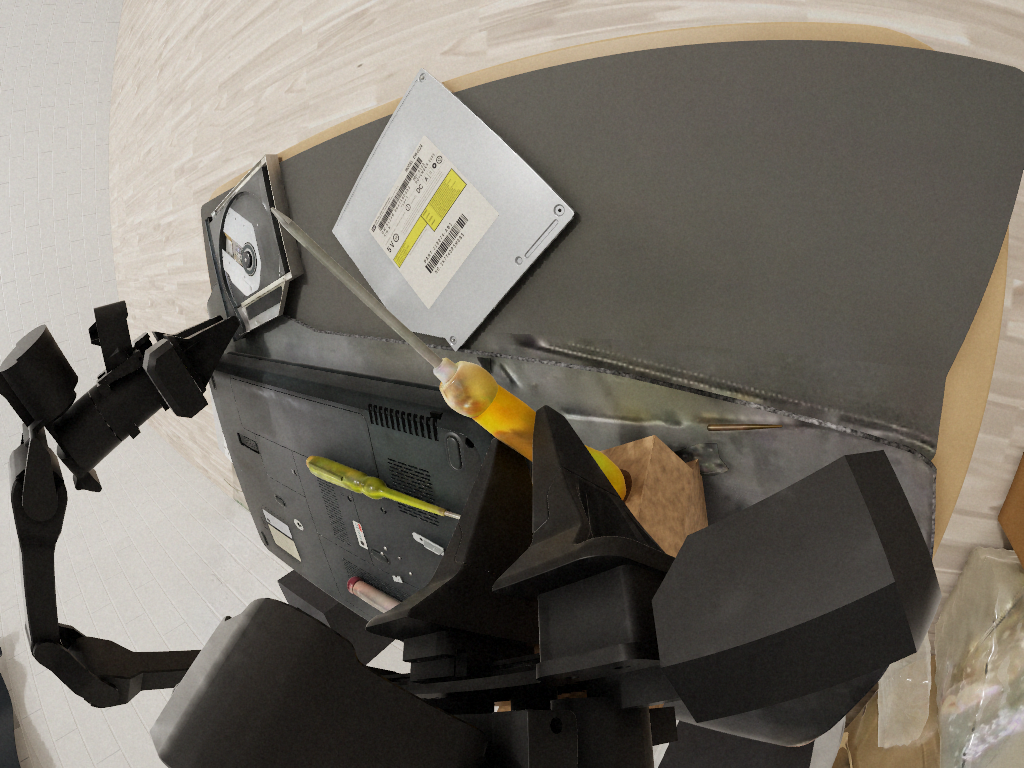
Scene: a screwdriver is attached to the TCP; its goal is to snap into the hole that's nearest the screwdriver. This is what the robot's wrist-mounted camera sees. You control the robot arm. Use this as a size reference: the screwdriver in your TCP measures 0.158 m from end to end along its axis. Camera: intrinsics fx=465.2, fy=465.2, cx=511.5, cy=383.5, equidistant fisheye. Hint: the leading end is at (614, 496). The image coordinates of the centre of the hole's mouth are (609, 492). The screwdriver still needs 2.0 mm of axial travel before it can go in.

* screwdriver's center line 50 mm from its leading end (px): (522, 426)
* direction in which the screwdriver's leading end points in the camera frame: [0.73, 0.59, 0.35]
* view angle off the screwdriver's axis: 51°
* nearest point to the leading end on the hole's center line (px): (606, 490)
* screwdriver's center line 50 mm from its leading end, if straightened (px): (521, 428)
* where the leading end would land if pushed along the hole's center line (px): (617, 499)
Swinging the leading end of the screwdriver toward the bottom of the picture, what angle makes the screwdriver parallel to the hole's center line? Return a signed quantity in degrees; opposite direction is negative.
-1
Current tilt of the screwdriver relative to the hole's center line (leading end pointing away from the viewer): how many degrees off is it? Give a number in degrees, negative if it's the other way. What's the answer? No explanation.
0
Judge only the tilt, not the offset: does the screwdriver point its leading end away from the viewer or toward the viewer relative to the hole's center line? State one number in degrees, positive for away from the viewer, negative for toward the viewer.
0
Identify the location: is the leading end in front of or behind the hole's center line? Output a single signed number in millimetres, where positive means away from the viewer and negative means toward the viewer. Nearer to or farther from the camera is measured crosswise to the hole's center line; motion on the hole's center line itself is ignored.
-6.8
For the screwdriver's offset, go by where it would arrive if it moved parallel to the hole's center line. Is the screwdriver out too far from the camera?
No
